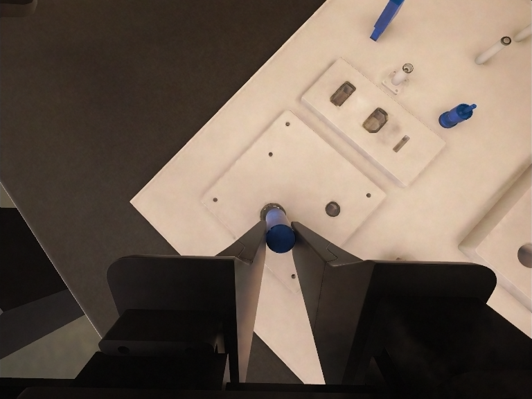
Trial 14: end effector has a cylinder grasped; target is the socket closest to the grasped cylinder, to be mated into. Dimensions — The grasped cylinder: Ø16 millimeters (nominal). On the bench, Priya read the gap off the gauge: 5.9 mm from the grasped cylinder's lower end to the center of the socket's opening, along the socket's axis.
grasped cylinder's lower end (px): (275, 218)
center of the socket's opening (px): (272, 215)
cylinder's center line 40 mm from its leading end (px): (279, 234)
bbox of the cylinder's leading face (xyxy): [265, 208, 285, 227]
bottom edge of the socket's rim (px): (272, 226)
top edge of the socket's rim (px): (272, 205)
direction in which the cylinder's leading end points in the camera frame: [0.00, -0.13, 0.99]
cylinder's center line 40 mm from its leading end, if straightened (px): (276, 219)
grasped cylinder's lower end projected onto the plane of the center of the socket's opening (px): (275, 218)

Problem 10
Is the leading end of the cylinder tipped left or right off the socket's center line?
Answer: left

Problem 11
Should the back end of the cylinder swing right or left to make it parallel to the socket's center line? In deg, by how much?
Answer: left, 2°

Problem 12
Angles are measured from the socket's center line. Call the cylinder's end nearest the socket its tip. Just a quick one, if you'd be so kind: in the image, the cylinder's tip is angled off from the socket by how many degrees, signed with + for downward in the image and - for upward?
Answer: -12°

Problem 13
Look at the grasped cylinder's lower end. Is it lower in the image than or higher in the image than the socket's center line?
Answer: lower
